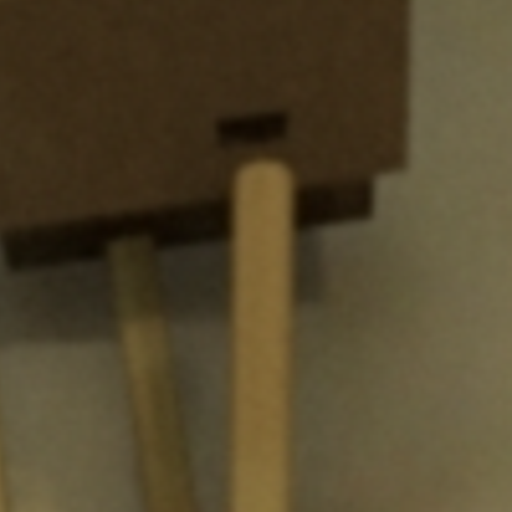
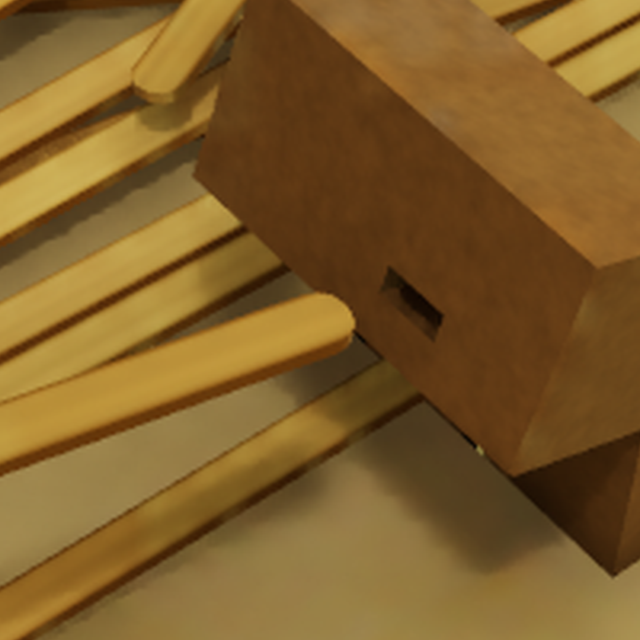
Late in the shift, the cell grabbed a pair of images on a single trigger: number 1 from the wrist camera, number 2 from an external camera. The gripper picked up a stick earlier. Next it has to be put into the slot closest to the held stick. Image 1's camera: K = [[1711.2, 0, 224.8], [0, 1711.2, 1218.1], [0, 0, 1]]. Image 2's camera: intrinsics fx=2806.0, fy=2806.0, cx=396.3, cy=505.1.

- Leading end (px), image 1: (264, 168)
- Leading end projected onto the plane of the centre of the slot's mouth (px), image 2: (417, 293)
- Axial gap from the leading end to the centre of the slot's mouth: 7.1 mm

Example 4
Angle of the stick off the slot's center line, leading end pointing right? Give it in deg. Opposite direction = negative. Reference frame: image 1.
10

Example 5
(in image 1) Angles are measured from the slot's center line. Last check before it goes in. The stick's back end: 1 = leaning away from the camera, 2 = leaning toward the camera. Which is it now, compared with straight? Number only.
1

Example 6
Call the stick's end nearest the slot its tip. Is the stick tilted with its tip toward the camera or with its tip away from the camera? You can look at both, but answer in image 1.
It's tilted 13° with its tip toward the camera.
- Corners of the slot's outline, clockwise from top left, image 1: (215, 120), (287, 109), (288, 139), (217, 149)
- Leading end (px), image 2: (347, 314)
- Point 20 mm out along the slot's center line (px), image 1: (282, 279)
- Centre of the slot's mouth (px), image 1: (252, 130)
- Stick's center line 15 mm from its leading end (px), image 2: (162, 380)
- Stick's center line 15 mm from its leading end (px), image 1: (262, 323)
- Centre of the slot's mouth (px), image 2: (411, 303)
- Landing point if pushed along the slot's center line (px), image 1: (253, 117)

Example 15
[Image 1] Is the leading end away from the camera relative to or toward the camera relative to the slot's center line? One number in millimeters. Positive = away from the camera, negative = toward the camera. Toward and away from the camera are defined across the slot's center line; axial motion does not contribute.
-1.0

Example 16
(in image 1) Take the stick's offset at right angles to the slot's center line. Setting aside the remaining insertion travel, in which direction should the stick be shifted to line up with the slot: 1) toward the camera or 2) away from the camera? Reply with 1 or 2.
2
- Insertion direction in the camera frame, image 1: [-0.11, -0.89, 0.45]
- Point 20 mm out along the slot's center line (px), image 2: (205, 364)

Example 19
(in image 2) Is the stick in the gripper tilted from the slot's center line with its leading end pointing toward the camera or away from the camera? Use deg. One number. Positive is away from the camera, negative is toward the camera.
-16

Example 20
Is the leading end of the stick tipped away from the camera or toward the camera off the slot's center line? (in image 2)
Toward
